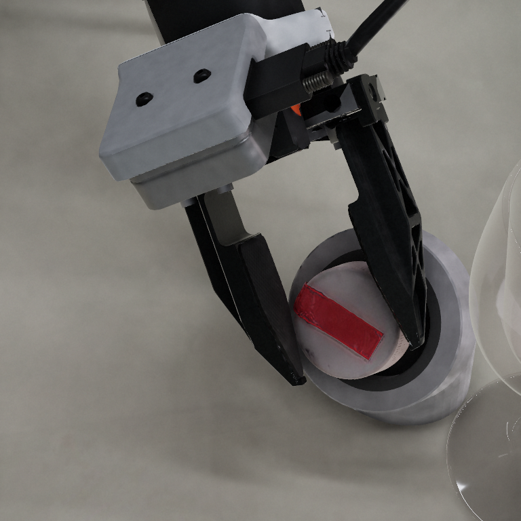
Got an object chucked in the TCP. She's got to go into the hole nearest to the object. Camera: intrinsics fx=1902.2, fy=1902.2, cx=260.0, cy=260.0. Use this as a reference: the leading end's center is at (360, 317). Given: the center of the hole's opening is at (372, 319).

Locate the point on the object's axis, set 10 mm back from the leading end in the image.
(350, 321)
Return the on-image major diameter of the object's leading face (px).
114 px
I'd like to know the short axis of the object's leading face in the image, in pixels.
105 px
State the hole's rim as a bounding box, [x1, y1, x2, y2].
[317, 259, 429, 380]
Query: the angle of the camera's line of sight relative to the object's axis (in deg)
22°
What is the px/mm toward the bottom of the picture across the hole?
2.9
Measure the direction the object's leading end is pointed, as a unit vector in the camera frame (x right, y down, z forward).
[0.41, -0.10, 0.91]
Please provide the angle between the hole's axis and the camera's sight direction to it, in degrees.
22°
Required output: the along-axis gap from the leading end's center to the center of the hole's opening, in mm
7.7 mm
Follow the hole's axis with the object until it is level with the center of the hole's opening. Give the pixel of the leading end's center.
(368, 315)
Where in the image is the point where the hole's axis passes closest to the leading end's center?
(364, 322)
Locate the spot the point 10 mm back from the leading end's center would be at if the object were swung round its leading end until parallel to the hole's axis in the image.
(350, 321)
